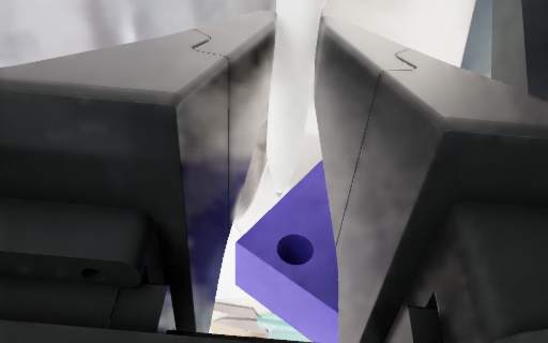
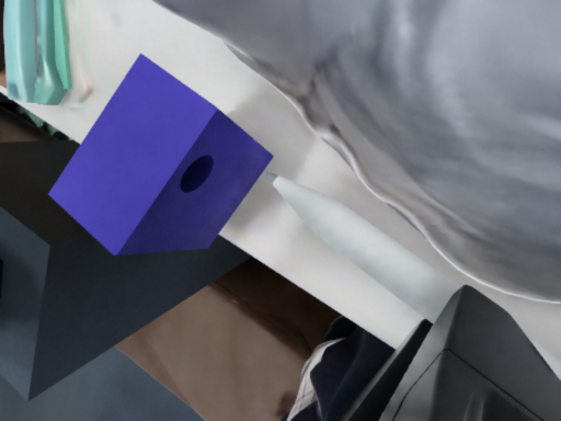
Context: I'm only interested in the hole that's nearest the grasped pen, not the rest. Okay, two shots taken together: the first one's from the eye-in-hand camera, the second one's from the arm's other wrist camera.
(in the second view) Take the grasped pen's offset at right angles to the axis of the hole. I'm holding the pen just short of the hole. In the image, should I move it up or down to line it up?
down
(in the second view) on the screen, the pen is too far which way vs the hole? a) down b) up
b
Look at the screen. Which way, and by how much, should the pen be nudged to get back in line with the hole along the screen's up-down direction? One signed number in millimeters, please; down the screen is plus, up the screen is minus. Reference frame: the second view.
+11.4 mm
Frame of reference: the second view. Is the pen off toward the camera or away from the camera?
away from the camera
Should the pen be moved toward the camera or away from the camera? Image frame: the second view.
toward the camera
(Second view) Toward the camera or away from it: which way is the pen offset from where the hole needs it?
Away
